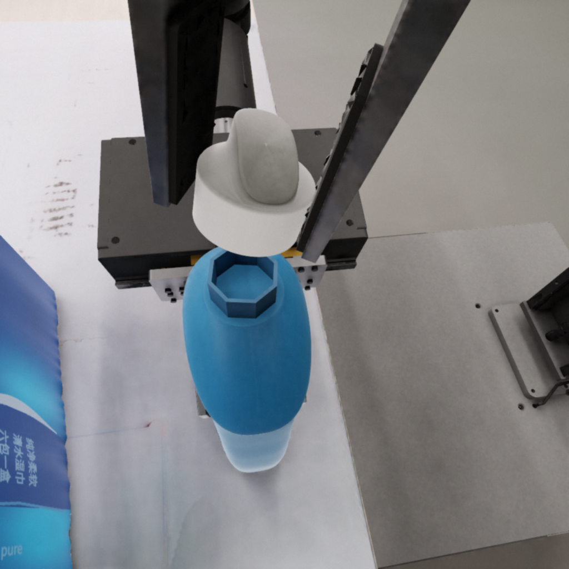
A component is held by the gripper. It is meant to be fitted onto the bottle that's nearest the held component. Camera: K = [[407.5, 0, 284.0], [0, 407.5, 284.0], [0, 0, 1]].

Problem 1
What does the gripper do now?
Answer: Swing the component's top 13° to the left and 12° nearer to the camera, pivoting on its bottom. Move the component 2.1 mm to the left and 1.3 mm further from the camera. Then push it straight on.

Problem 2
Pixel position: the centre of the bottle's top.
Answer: (243, 272)

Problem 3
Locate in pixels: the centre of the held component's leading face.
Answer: (247, 219)

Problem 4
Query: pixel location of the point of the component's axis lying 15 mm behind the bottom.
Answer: (258, 175)

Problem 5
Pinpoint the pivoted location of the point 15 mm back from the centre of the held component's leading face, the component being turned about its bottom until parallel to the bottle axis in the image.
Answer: (245, 182)

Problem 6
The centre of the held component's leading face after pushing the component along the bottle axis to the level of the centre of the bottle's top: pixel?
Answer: (249, 275)
